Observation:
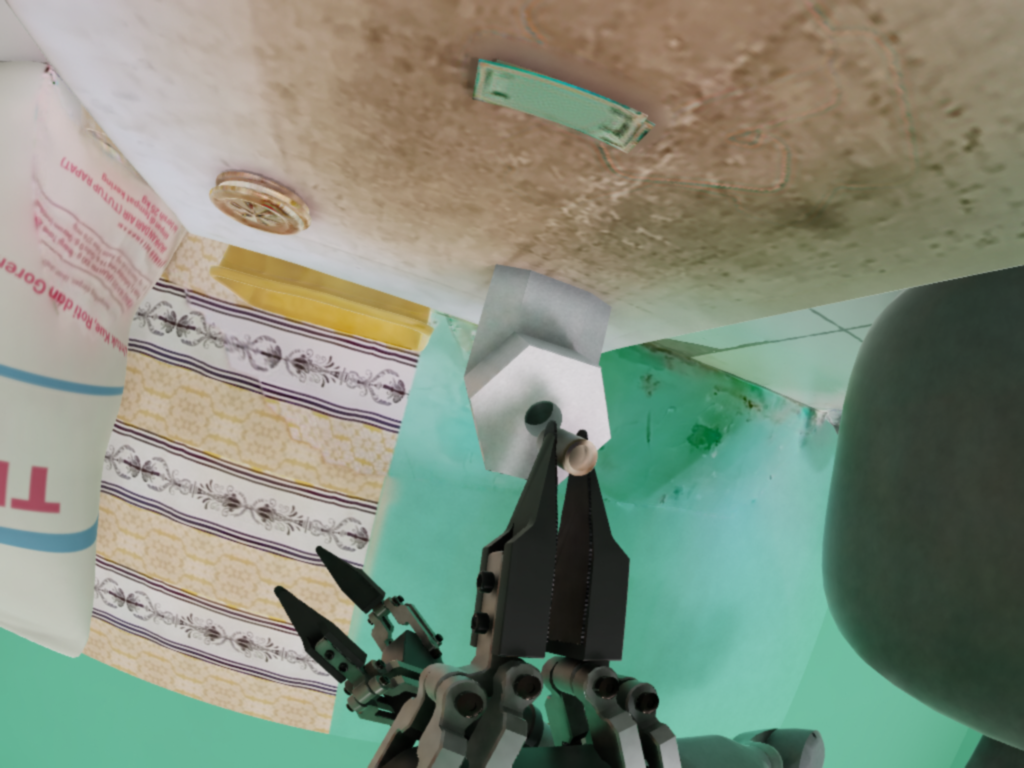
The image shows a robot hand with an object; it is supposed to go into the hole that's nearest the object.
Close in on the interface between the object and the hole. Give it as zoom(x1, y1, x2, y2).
zoom(480, 410, 590, 520)
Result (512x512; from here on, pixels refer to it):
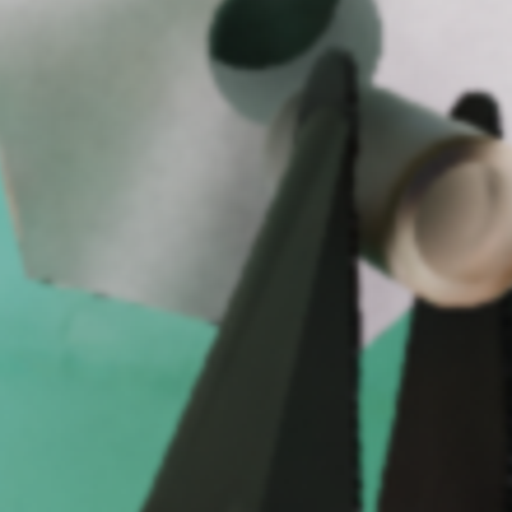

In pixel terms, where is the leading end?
[332, 149]

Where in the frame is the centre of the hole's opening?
[296, 44]

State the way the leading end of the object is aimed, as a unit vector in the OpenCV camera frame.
[-0.29, -0.09, 0.95]

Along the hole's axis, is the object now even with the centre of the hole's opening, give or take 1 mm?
No

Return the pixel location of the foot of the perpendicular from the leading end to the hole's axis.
[318, 76]

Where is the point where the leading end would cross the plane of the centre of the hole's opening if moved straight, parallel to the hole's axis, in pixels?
[309, 115]

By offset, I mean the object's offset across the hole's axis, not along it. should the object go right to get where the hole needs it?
no

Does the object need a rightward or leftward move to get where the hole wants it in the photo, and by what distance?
Leftward, 1.0 mm

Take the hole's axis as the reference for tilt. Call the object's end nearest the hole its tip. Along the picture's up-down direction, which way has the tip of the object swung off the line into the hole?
Downward

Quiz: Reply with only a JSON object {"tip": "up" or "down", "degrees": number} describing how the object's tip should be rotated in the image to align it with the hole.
{"tip": "up", "degrees": 8}

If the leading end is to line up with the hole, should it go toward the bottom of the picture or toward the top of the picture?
Up
